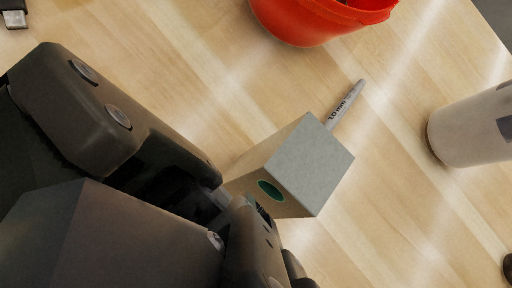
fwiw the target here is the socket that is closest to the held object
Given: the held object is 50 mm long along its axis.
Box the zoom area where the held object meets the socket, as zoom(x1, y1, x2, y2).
zoom(230, 160, 330, 260)
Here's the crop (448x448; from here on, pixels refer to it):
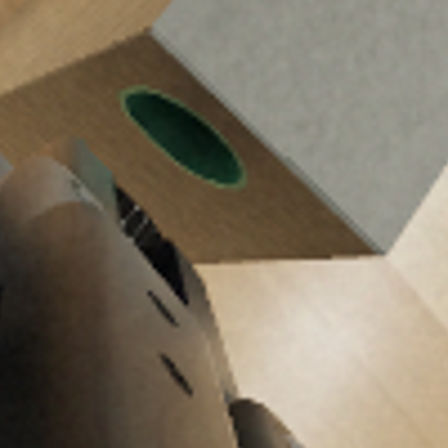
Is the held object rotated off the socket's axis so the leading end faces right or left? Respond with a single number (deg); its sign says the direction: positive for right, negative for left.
7
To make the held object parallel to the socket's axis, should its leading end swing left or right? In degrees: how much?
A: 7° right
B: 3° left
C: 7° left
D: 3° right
C
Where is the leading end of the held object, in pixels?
[126, 212]
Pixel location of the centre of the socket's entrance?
[181, 136]
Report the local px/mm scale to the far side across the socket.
3.2
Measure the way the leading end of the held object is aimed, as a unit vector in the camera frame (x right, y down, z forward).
[0.70, -0.61, 0.38]
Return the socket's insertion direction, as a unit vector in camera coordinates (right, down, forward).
[0.60, -0.68, 0.43]
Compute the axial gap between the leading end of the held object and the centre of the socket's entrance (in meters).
0.0106 m
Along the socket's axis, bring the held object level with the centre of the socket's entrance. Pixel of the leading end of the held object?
[184, 138]
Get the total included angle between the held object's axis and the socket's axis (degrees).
7°
